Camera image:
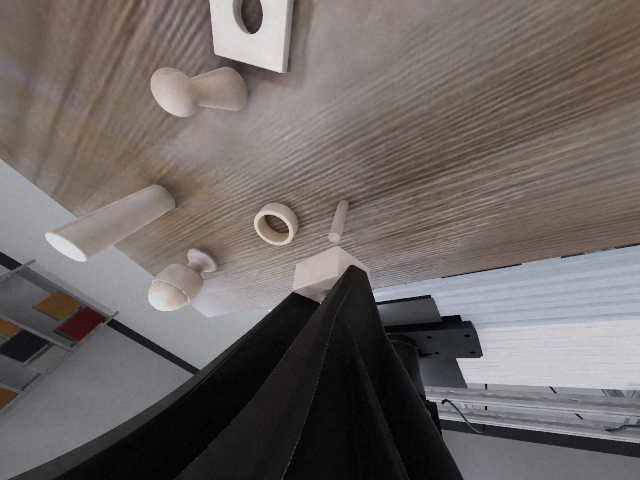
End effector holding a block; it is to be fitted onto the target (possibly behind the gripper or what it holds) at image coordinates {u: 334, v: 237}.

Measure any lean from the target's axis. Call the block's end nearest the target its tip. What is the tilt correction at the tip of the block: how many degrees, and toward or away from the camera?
14° away from the camera
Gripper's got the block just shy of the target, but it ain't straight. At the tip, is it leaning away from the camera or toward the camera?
Toward
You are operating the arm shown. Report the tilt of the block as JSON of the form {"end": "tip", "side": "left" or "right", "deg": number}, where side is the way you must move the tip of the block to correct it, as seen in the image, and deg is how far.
{"end": "tip", "side": "right", "deg": 11}
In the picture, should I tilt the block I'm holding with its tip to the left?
No
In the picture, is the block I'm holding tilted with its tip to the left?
Yes
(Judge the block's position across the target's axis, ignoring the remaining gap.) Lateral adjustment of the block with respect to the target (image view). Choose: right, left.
Left
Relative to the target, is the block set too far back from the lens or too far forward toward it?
Too far forward toward the lens, 6 mm.
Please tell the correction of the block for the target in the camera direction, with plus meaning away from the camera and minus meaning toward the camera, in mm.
+6 mm
